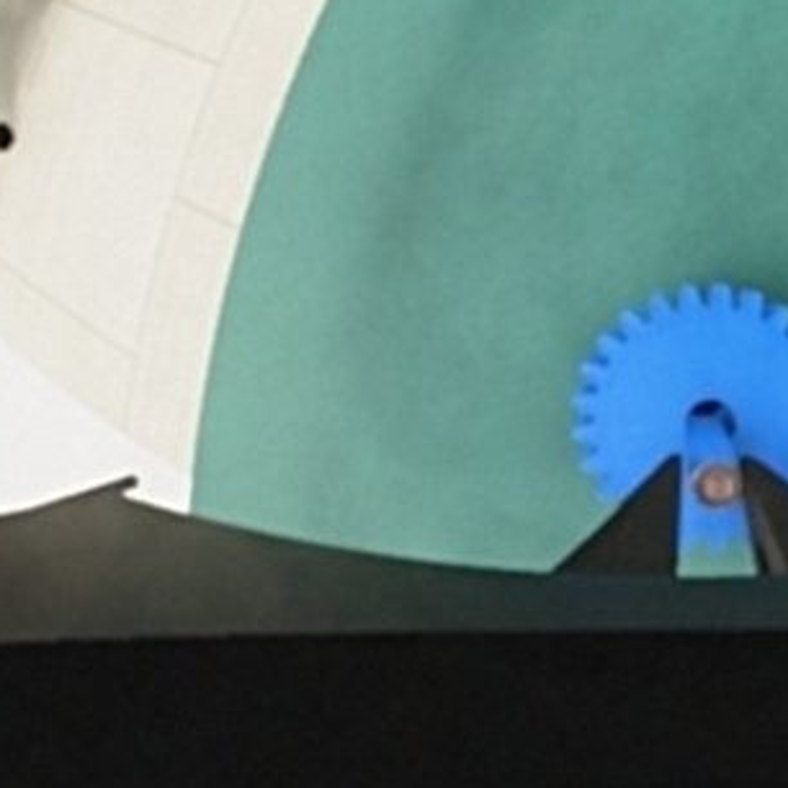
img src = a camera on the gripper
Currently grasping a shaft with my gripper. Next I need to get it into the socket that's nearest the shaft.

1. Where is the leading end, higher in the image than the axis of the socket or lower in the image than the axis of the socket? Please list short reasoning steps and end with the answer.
Leading end at [704, 435], socket at [711, 423]
Gap along the axis ≈ 0.9 mm
Pushed straight in, it lands at [704, 434]
Its miss has a component of 11.5 px down in the image
Scale that way ≈ 3.33 px/mm
Offset = 11.5 / 3.33 = 3.5 mm
Answer: Lower
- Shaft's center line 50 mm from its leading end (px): [717, 486]
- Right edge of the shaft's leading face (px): [725, 435]
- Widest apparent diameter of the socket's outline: 47 px
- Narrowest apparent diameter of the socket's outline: 45 px
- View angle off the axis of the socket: 12°
